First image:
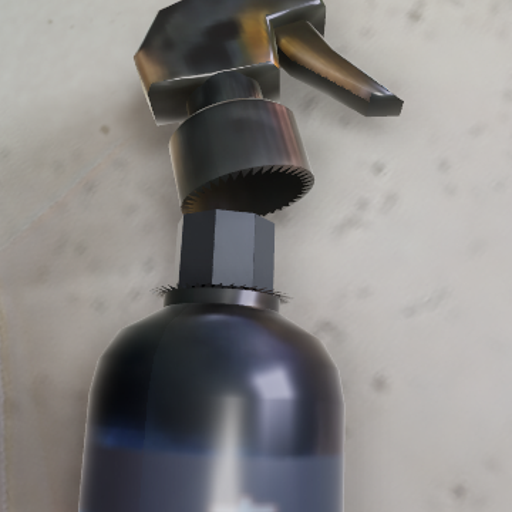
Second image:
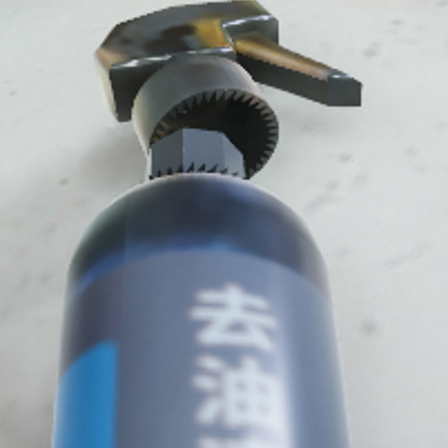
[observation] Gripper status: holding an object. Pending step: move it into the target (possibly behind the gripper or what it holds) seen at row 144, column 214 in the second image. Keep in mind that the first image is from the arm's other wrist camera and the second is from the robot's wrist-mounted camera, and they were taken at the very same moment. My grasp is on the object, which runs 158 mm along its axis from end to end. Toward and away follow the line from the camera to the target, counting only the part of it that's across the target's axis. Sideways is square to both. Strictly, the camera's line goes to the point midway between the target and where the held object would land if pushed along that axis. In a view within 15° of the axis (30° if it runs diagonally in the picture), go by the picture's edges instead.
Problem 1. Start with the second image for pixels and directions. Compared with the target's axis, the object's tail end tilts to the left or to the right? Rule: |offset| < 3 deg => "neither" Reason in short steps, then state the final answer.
Leading end at (194,162)
50 mm back along its center line: (198,348)
If it were straight, that would be at (270,328)
The difference has a component of 73.6 px to the left
At about 5.63 px/mm, that's 73.6 / 5.63 = 13.1 mm
Its tail end leans asin(13.1 / 50) = 15° that way, so its leading end points to the right
=> Left
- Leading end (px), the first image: (225,224)
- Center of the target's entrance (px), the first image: (248,197)
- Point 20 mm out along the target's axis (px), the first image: (270,283)
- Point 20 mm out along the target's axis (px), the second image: (243,198)
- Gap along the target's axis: 5.0 mm
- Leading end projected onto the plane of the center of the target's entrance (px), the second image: (187,150)
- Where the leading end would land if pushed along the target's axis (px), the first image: (220,203)
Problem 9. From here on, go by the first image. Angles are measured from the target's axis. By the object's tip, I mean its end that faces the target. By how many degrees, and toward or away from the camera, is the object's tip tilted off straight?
3 degrees, toward the camera.
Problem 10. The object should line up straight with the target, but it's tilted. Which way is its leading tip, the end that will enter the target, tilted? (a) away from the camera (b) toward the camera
b
